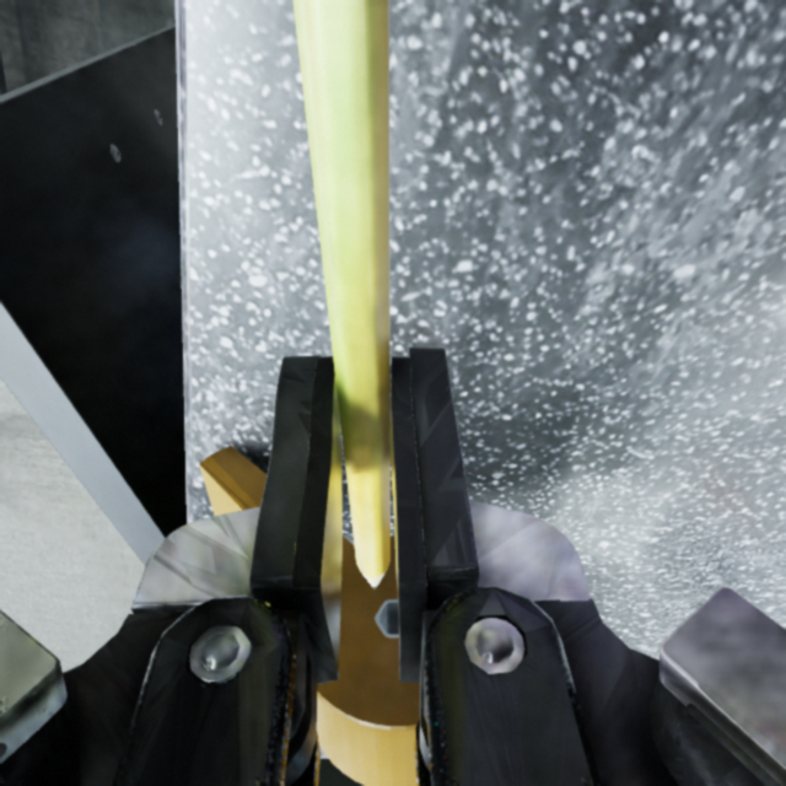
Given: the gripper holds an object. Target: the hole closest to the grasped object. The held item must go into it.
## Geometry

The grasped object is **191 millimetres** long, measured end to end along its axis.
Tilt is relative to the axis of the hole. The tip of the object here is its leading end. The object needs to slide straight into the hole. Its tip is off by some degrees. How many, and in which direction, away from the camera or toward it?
14 degrees, away from the camera.
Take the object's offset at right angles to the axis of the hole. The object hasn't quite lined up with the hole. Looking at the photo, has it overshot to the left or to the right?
It has overshot to the left.
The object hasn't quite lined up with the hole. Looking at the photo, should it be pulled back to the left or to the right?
It should be pulled back to the right.
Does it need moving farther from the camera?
No.
